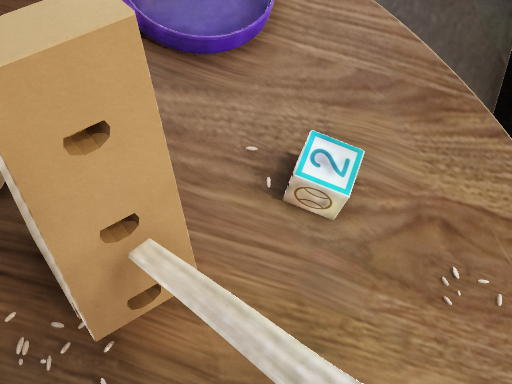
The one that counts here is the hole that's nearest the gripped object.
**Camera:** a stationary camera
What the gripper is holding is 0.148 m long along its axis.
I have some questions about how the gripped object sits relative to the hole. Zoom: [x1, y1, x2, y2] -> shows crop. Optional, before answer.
[40, 150, 240, 350]
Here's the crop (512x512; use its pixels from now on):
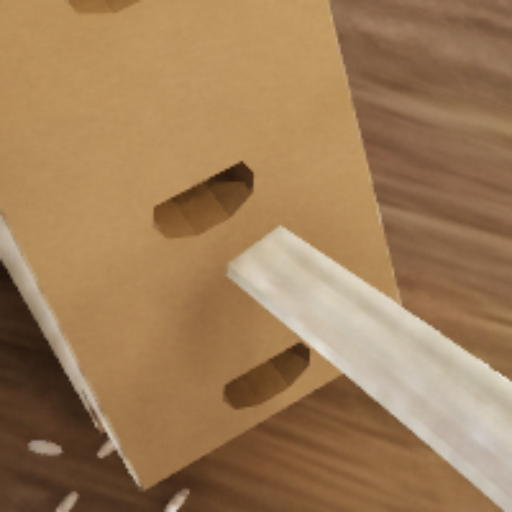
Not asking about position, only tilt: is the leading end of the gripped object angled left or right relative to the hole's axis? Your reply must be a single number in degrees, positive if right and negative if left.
-12
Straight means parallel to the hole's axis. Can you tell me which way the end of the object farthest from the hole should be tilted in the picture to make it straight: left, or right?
Left
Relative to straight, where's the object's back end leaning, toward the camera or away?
It's leaning toward the camera.
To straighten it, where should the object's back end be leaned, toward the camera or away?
It should be leaned away from the camera.
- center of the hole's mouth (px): [206, 205]
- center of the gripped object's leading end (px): [257, 253]
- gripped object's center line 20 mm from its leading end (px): [351, 324]
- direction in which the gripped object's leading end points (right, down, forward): [-0.70, -0.38, 0.61]
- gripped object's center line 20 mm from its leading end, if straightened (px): [330, 352]
